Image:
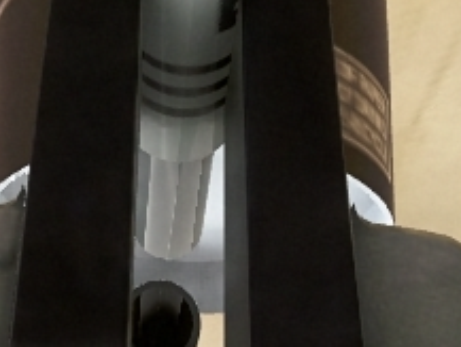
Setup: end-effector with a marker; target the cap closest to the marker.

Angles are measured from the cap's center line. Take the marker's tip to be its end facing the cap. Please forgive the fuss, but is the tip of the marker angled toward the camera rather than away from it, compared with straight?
Yes

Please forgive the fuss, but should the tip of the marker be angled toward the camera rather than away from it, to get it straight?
No

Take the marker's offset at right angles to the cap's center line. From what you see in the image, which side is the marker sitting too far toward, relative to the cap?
The left

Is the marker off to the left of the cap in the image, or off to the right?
It's off to the left.
